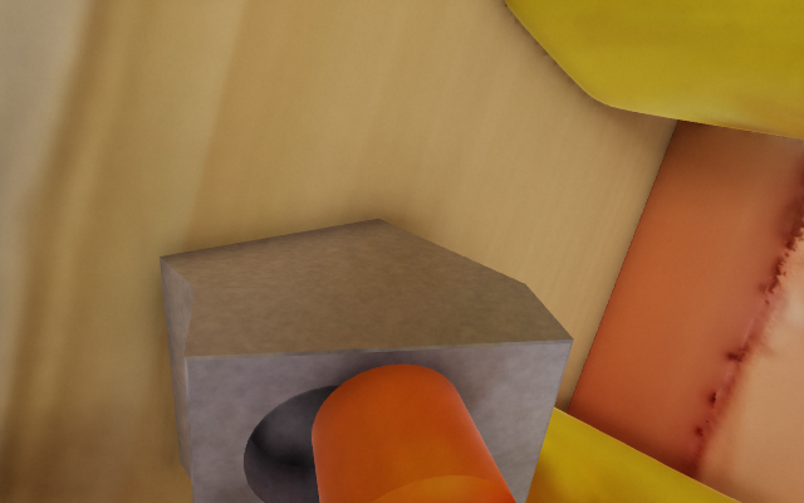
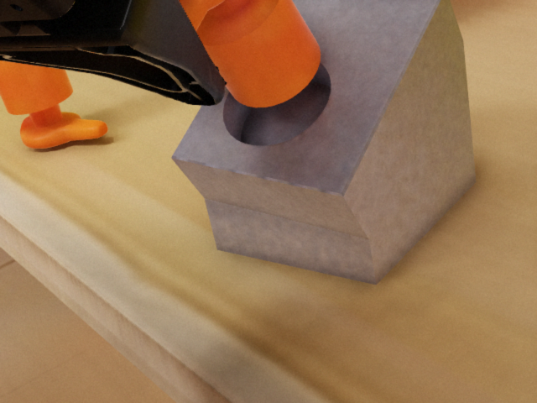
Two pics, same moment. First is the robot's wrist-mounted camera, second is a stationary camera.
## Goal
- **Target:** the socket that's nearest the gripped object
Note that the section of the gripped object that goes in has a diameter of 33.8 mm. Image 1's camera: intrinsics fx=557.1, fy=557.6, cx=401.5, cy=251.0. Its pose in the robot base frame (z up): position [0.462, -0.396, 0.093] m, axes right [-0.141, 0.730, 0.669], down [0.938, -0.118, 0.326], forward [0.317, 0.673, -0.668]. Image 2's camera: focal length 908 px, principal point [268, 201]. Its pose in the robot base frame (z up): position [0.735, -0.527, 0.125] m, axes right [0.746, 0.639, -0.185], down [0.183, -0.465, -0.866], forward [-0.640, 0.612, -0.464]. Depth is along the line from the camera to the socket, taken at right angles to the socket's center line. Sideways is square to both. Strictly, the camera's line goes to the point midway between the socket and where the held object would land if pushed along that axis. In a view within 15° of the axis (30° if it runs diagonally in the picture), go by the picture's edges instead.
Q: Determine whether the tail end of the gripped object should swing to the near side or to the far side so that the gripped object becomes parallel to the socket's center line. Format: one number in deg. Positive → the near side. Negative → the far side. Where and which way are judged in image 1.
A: 0
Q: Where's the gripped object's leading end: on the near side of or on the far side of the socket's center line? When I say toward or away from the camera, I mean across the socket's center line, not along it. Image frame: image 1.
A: near side
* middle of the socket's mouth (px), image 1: [332, 454]
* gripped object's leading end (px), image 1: [389, 426]
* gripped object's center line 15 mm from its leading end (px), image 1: [405, 482]
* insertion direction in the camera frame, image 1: [-0.23, -0.44, 0.87]
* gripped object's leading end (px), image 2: [273, 67]
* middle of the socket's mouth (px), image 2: [275, 98]
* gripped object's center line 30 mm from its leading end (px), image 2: [236, 4]
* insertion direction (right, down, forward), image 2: [0.38, 0.53, 0.76]
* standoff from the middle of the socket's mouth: 0.3 mm
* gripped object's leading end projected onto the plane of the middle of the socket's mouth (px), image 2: [273, 68]
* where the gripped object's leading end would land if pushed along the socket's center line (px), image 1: [388, 425]
